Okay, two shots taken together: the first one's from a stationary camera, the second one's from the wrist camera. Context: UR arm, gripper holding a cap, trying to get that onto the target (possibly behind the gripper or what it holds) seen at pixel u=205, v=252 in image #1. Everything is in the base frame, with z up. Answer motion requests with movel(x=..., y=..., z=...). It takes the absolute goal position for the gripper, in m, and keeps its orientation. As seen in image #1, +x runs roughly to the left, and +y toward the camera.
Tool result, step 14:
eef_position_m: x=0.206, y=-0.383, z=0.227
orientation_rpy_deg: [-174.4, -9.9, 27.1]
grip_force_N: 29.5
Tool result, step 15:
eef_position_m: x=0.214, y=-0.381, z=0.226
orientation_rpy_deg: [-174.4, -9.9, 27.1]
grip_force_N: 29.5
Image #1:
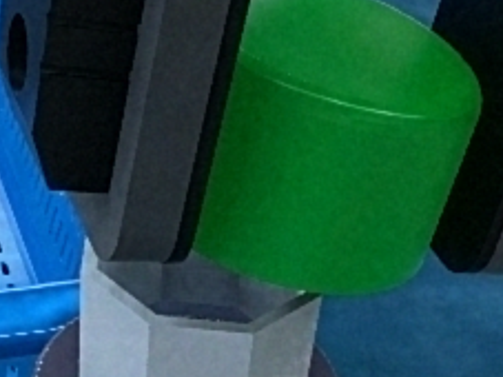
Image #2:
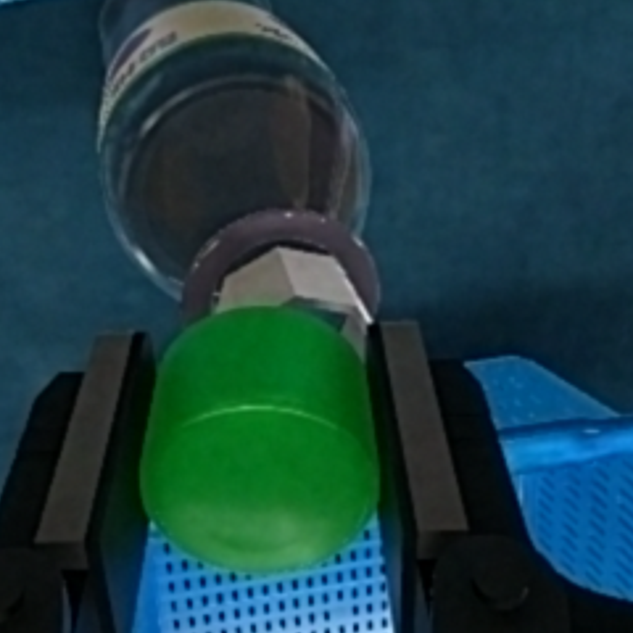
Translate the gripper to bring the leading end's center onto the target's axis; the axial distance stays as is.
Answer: movel(x=0.221, y=-0.378, z=0.226)
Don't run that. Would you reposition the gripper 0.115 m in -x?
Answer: movel(x=0.099, y=-0.381, z=0.226)
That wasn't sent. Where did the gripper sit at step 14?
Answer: x=0.206, y=-0.383, z=0.227
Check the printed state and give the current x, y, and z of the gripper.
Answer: x=0.214, y=-0.381, z=0.226
